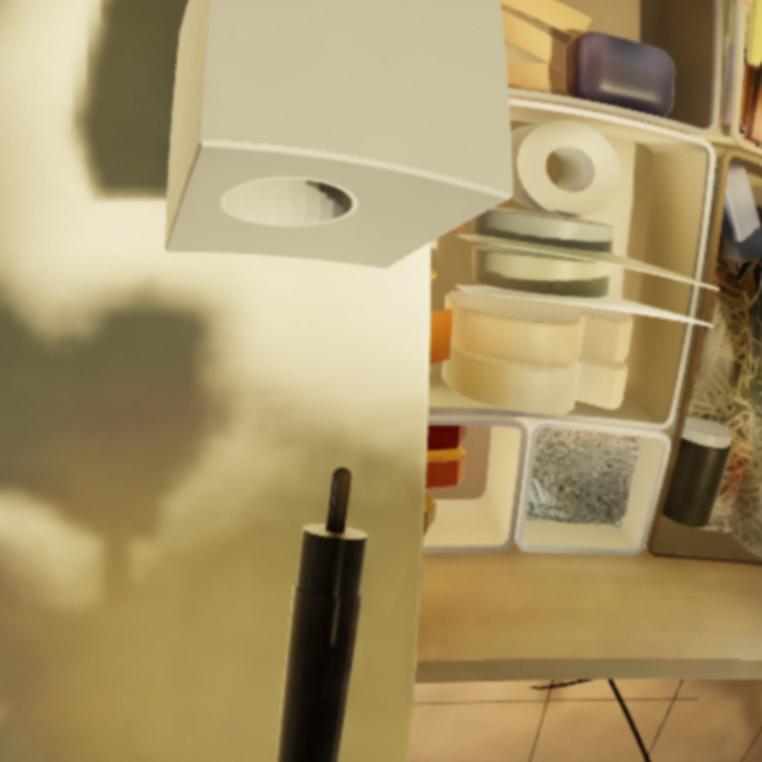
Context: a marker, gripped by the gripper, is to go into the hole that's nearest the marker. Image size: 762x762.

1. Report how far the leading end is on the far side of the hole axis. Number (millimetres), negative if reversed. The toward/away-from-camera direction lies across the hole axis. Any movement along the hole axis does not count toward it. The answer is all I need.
0
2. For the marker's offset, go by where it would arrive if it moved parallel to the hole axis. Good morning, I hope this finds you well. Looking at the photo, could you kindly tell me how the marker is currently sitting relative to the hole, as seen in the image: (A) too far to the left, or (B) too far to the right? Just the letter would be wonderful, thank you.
B
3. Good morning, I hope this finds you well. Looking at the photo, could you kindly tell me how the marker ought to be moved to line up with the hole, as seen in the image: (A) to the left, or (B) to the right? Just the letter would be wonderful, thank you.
A
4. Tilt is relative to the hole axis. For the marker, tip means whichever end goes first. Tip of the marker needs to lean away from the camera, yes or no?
Yes
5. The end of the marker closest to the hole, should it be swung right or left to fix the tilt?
It should be swung left.
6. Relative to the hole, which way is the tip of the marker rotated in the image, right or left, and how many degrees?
Right, 6 degrees
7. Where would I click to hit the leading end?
(343,466)
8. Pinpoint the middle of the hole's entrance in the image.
(289,203)
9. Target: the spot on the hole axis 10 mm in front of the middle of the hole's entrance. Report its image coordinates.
(287,293)
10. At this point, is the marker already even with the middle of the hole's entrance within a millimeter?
No
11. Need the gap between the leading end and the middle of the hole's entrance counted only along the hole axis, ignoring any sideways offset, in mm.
28 mm
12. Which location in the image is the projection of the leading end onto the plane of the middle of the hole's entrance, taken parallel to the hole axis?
(347,202)
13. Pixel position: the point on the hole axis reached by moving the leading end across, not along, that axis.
(284,466)
